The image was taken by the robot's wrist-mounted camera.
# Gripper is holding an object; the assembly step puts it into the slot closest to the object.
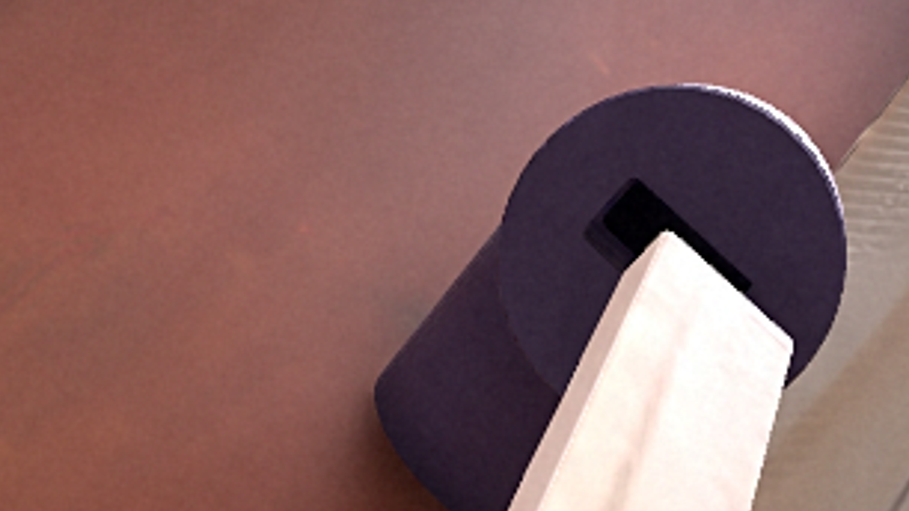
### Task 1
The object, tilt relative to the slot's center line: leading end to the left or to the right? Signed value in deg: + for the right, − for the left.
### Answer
+3
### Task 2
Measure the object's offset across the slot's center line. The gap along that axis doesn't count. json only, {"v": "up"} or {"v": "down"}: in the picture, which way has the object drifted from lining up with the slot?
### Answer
{"v": "down"}
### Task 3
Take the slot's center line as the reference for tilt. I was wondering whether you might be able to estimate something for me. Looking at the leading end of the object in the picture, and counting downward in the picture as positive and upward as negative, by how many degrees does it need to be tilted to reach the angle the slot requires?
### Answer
+12°
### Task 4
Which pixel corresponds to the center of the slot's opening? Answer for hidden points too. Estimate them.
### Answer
(668, 262)
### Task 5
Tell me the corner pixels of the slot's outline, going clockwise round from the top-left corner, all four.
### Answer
(633, 173), (760, 290), (702, 349), (577, 234)
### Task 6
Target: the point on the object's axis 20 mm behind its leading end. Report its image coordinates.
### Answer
(680, 382)
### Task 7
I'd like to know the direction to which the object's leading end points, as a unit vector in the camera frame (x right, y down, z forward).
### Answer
[0.29, -0.40, 0.87]
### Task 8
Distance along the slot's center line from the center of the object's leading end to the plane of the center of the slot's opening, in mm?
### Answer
Unclear from nearly end-on: probably 19 to 43 mm. A side view would help.
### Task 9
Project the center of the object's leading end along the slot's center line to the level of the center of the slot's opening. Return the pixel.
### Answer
(720, 285)
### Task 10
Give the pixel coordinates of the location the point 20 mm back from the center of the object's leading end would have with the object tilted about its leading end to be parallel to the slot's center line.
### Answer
(695, 332)
